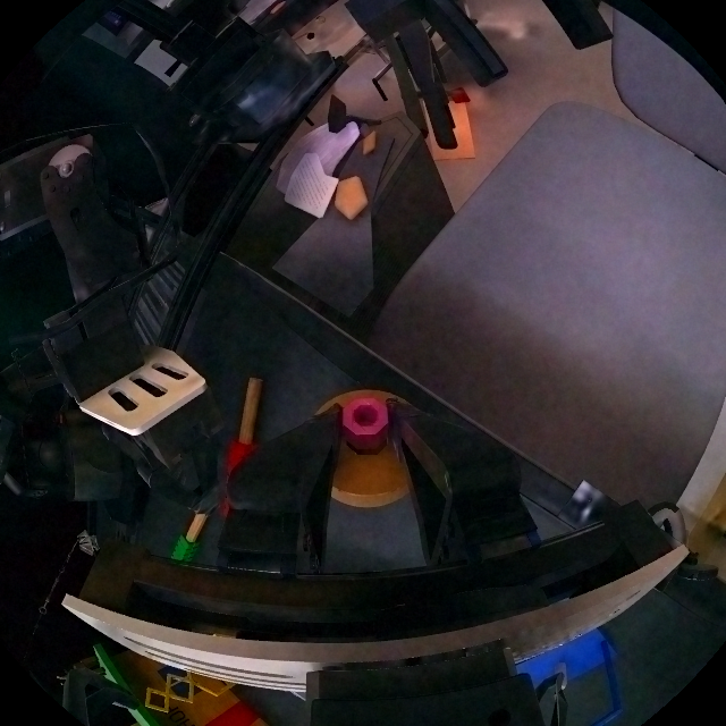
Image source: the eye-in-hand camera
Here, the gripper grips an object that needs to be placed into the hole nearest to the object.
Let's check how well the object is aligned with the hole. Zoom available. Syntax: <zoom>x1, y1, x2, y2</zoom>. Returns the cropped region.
<zoom>300, 390, 420, 510</zoom>
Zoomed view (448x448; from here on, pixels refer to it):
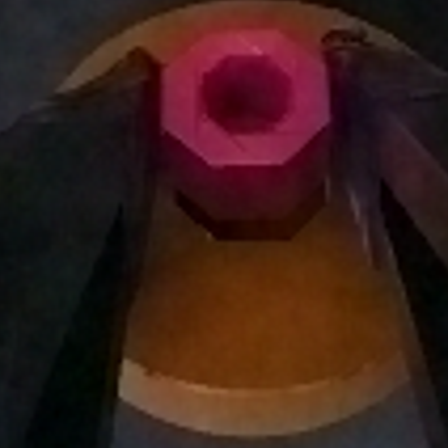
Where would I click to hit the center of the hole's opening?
[251, 174]
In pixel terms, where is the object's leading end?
[247, 153]
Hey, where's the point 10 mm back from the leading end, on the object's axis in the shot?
[246, 108]
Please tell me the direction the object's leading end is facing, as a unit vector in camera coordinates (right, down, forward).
[0.02, 0.71, 0.70]
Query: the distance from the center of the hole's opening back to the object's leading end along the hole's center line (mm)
8
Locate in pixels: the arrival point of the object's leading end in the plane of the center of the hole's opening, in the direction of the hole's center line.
[248, 186]
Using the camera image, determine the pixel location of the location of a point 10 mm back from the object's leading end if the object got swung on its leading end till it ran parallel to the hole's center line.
[246, 108]
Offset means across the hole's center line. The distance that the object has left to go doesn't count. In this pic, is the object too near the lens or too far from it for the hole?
Too near
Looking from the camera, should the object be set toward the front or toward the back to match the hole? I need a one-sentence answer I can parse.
It should be set toward the back.
